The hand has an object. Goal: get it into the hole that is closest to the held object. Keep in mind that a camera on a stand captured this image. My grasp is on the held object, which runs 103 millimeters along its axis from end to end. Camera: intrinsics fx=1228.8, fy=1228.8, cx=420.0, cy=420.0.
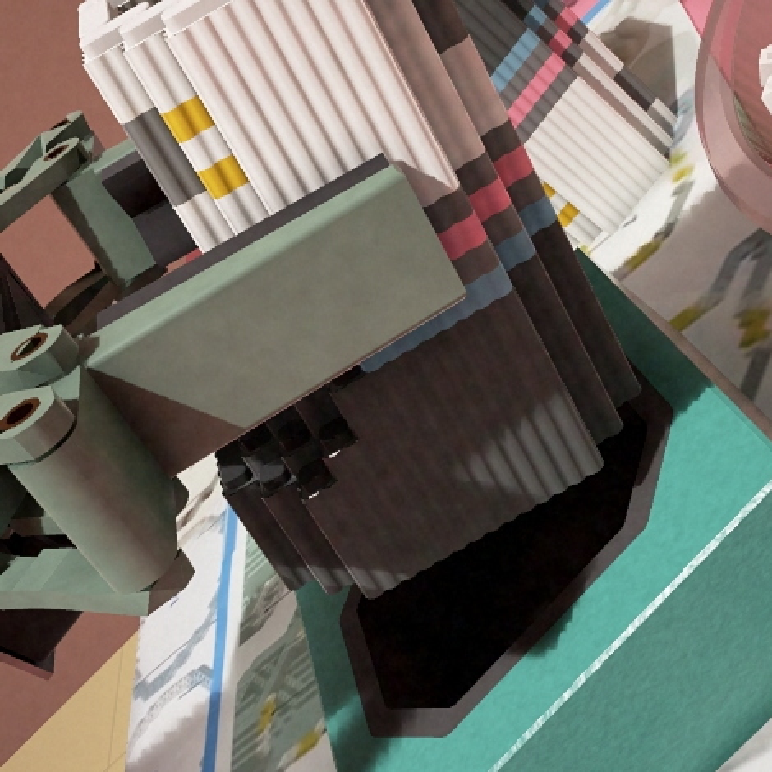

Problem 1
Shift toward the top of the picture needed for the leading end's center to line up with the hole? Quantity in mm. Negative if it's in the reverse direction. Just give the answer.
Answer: -8.3
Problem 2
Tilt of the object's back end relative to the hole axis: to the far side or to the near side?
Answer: near side
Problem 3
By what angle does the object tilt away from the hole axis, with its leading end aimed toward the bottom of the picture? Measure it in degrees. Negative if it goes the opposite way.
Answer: 21
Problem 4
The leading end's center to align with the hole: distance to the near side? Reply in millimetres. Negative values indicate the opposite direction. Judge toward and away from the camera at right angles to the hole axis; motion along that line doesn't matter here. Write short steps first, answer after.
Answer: Leading end at (441, 447), hole at (488, 526)
Gap along the axis ≈ 21.8 mm
Pushed straight in, it lands at (517, 498)
Its miss has a component of 8.2 px to the near side
Scale that way ≈ 2.58 px/mm
Offset = 8.2 / 2.58 = 3.2 mm
Answer: -3.2
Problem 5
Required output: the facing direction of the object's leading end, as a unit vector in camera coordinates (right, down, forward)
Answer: [0.43, 0.72, 0.54]
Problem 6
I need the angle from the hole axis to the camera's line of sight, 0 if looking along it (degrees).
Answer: 57°
